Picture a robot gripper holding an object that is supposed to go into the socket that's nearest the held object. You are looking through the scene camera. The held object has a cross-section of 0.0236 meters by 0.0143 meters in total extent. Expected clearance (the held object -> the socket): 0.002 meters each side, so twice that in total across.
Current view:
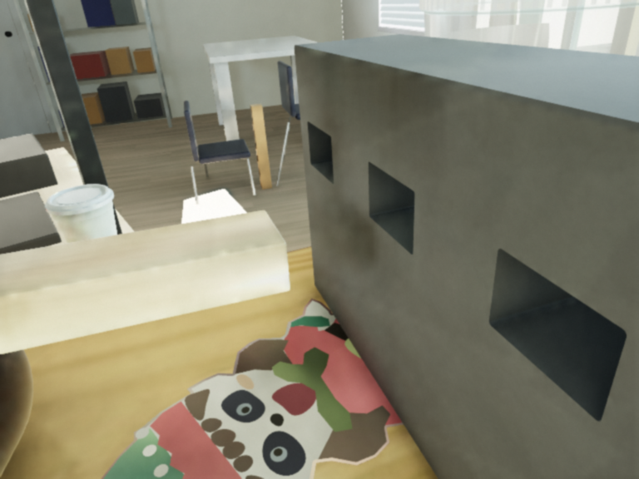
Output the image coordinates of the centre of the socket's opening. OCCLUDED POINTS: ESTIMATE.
(389, 205)
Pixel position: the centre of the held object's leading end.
(277, 248)
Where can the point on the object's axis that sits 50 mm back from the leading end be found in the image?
(78, 286)
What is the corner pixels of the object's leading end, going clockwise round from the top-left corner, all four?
(265, 209), (286, 241), (291, 291), (269, 252)
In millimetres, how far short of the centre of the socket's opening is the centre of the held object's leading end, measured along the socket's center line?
32.9 mm
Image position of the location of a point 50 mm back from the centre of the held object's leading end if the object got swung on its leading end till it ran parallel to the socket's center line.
(80, 291)
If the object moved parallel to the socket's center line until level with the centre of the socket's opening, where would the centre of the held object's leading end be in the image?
(386, 223)
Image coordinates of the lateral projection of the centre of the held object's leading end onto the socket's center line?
(276, 229)
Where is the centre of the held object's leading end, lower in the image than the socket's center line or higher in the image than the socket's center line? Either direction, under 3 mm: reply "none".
lower
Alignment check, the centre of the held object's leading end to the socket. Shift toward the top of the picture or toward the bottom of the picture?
up
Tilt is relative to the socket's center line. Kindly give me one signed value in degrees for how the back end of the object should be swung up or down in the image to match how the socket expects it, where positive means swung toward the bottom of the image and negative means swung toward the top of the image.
+1.6°
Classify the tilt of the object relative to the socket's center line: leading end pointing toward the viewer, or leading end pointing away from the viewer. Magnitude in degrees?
away, 0.5°
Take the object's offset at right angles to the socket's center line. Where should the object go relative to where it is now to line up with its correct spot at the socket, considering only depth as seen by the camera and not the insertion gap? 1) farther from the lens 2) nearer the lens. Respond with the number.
2
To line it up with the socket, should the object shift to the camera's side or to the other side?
the camera's side
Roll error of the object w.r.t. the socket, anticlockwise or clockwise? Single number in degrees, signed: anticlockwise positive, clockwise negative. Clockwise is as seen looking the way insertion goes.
1.4
